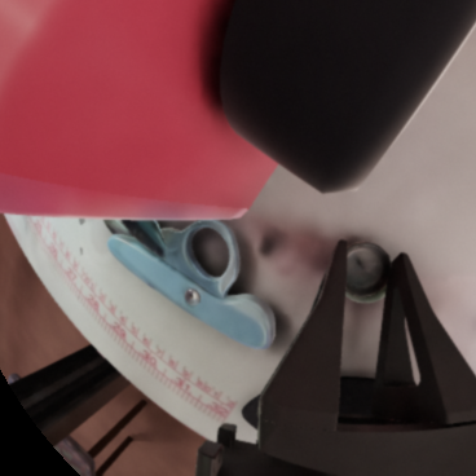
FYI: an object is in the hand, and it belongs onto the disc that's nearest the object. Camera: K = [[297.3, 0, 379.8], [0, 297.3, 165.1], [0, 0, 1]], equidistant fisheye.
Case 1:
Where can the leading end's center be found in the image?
(363, 268)
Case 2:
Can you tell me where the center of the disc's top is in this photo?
(366, 275)
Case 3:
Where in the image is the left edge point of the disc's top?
(336, 275)
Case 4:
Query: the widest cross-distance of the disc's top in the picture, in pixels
60
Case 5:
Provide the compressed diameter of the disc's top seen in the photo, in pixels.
57
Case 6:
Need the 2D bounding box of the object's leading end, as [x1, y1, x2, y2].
[335, 241, 390, 294]
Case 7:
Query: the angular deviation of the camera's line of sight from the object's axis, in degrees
18
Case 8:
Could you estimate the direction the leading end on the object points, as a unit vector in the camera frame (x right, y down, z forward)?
[-0.25, 0.09, 0.96]
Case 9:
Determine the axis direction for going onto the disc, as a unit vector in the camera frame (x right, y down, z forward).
[-0.16, 0.16, 0.97]
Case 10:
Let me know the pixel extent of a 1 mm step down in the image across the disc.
2.0
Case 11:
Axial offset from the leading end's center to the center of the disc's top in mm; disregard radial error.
Can't tell exactly when looking along the axis: probably 0 to 6 mm. A side view would help.
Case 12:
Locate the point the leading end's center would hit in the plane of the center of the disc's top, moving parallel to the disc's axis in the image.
(362, 267)
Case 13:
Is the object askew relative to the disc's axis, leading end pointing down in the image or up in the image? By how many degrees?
4° up
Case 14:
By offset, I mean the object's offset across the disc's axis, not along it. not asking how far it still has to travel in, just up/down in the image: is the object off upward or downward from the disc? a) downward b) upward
b
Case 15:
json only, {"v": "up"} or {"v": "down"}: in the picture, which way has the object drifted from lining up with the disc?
{"v": "up"}
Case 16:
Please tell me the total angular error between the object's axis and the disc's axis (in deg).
7
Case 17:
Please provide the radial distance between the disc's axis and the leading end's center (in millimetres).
4.5
